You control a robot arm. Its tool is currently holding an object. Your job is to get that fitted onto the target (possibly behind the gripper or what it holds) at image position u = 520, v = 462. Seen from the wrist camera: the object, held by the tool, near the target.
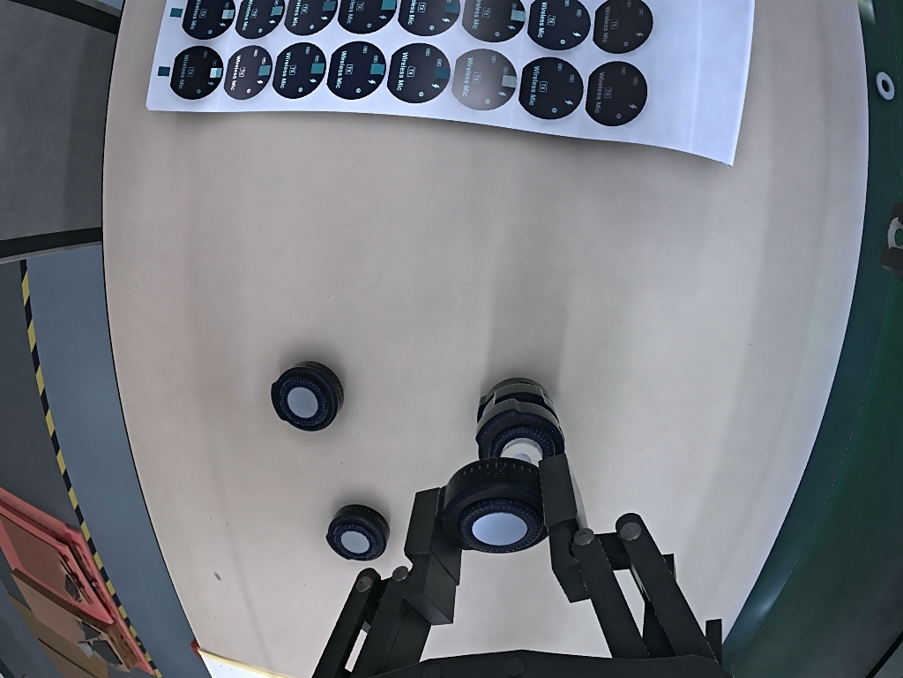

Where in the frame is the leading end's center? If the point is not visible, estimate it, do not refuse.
(496, 495)
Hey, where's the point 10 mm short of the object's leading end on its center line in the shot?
(496, 524)
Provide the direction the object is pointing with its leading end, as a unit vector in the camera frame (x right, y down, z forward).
[0.08, -0.49, 0.87]
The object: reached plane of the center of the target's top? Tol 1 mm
no
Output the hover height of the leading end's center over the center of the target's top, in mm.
27.2
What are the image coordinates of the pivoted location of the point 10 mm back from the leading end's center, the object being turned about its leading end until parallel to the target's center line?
(496, 517)
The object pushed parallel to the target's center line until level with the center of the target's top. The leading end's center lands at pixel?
(497, 447)
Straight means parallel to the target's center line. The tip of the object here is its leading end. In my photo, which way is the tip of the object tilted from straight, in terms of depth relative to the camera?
Toward the camera
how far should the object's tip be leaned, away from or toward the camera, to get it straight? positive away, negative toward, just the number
+14°
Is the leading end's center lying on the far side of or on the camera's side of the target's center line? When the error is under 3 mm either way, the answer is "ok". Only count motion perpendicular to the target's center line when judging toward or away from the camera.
camera's side
